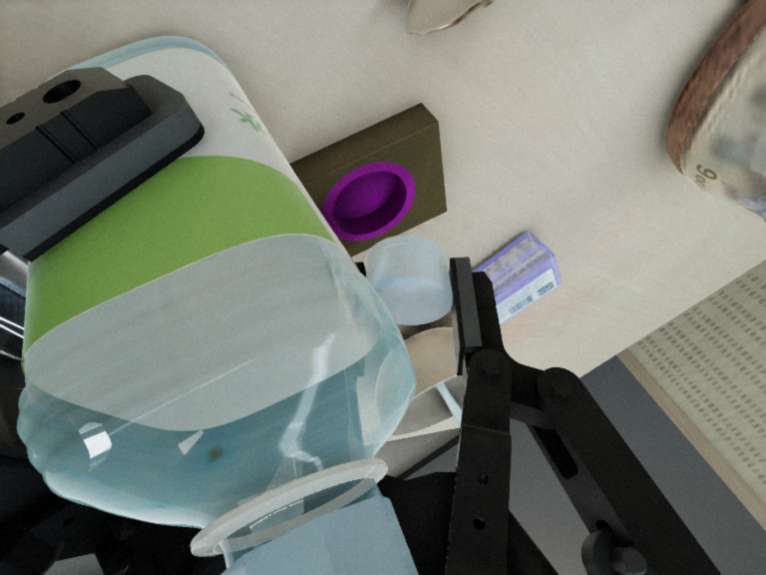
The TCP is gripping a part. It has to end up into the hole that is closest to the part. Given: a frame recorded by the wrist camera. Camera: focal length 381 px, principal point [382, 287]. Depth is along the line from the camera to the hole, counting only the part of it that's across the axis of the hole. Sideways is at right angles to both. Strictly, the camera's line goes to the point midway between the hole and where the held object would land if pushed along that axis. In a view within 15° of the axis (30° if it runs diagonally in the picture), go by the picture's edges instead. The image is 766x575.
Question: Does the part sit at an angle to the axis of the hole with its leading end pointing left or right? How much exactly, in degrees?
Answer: Right, 23.1°
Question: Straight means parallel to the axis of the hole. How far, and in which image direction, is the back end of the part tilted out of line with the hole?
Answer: 23.1° to the left
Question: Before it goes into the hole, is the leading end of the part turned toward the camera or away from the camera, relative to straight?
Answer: away
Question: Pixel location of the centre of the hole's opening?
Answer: [370, 204]
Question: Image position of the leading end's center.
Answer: [405, 262]
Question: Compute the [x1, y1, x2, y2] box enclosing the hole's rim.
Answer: [332, 171, 406, 234]
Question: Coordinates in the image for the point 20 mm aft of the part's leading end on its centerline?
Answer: [405, 305]
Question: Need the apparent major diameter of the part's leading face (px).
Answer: 82 px
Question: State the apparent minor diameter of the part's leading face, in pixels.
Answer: 52 px
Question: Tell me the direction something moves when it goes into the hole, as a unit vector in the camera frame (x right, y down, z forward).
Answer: [-0.39, -0.75, 0.54]
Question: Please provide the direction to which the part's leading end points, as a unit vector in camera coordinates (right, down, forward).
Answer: [0.04, -0.81, 0.59]
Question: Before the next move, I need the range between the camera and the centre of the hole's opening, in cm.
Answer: 17.5 cm
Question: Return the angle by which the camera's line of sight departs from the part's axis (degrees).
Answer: 50.4°
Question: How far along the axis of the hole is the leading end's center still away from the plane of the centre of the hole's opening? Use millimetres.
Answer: 37.0 mm
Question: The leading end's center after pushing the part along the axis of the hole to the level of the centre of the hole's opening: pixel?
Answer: [371, 204]
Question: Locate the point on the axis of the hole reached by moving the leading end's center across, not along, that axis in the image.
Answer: [404, 263]
